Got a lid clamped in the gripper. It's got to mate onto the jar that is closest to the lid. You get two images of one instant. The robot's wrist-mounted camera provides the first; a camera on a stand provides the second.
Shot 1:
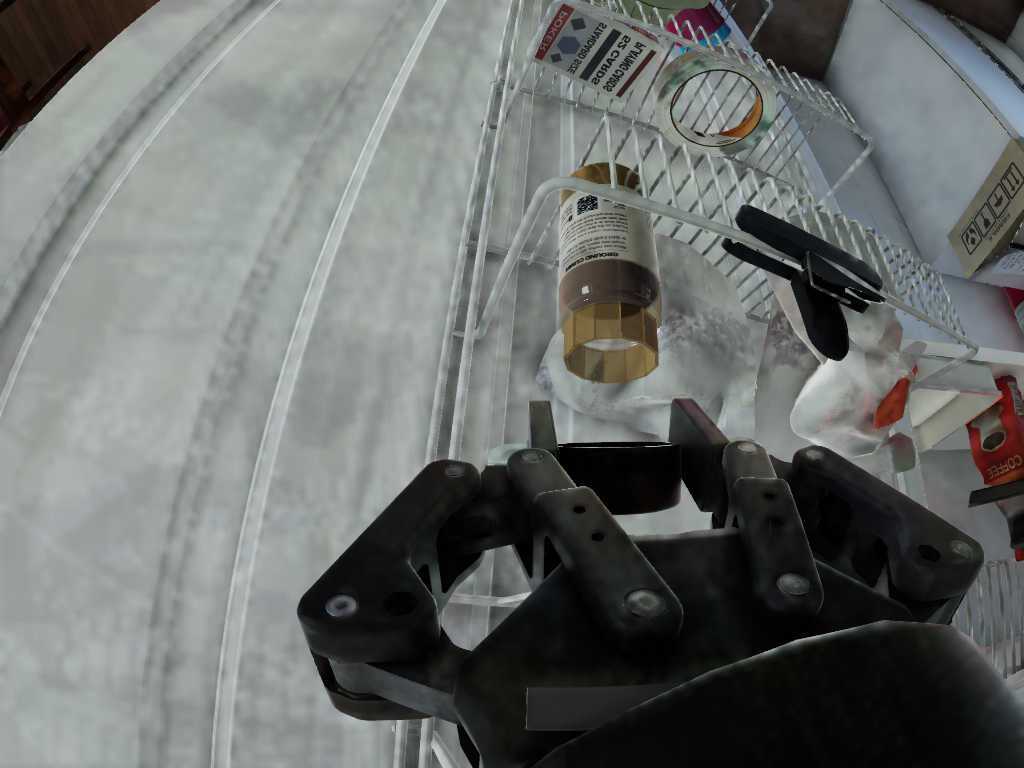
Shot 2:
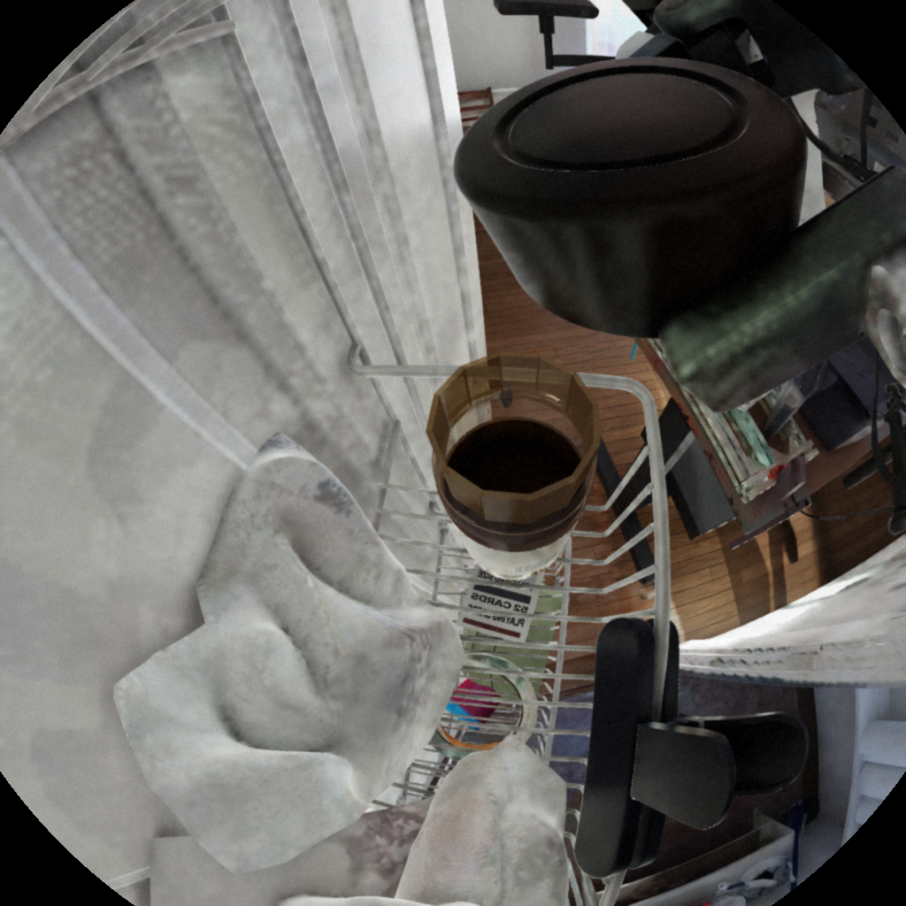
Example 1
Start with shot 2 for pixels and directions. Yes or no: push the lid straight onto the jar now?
No. Swing the lid's back end 19° to the right and 13° further from the camera, pivoting on its leading end. Shift the lid 18.7 mm to the left and 12.0 mm nearer to the camera. Then push it straight on.
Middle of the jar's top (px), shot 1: (612, 362)
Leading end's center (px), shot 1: (613, 444)
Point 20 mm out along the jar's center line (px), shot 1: (612, 407)
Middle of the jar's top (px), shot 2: (514, 416)
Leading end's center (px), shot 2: (645, 220)
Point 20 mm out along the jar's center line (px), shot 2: (513, 355)
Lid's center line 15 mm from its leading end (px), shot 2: (624, 135)
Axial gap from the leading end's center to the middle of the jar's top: 43.0 mm
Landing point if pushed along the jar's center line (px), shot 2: (603, 388)
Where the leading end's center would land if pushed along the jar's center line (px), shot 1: (612, 331)
